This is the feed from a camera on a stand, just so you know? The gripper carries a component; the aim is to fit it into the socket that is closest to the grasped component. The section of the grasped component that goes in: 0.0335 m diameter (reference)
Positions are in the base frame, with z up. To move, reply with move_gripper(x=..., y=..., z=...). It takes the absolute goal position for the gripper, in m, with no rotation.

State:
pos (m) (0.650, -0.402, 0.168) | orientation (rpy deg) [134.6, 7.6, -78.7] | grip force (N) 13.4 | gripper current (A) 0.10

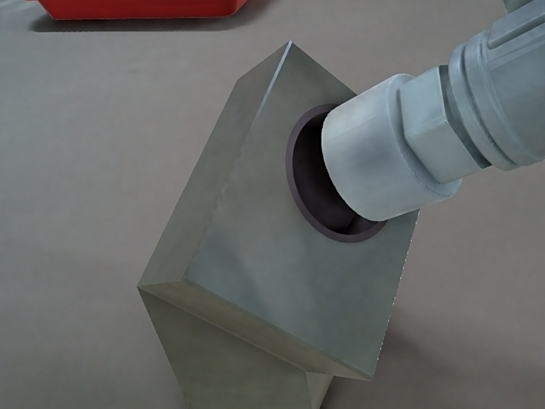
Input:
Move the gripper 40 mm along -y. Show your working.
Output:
Now at (0.650, -0.402, 0.168)
Move by (0.000, -0.040, 0.000)
x: 0.650 + 0.000 = 0.650
y: -0.402 - 0.040 = -0.442
z: 0.168 + 0.000 = 0.168
Answer: move_gripper(x=0.650, y=-0.442, z=0.168)
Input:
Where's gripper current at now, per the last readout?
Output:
0.10 A
